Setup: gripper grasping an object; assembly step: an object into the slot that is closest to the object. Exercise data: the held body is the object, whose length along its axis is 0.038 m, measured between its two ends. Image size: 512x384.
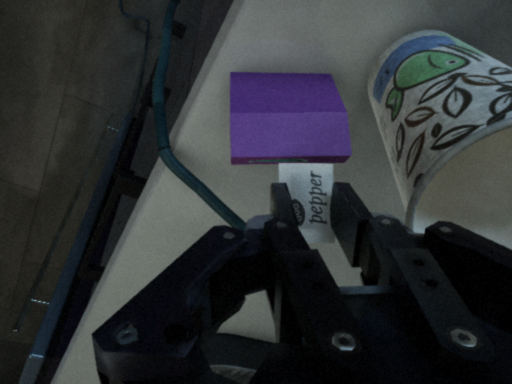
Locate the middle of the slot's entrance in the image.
(277, 160)
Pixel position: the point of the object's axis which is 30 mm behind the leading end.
(307, 225)
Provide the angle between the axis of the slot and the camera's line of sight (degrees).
71 degrees
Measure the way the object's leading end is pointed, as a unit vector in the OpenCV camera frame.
[0.00, -0.99, 0.14]
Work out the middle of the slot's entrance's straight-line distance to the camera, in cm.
19.7 cm
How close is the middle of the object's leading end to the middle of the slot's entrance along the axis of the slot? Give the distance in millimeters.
6.4 mm
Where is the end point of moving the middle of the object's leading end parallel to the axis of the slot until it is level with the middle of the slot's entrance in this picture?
(305, 150)
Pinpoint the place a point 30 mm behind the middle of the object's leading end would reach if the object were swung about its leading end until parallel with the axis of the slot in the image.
(311, 224)
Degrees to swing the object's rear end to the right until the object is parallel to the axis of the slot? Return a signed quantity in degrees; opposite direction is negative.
3
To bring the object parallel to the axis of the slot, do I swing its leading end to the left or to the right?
left
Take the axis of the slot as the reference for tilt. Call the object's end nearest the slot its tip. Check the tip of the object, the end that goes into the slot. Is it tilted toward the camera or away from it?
Toward the camera
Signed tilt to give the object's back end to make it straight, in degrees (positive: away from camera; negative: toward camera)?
-6°
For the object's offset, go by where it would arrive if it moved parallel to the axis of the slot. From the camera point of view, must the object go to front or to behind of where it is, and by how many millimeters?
To behind, 10.6 mm
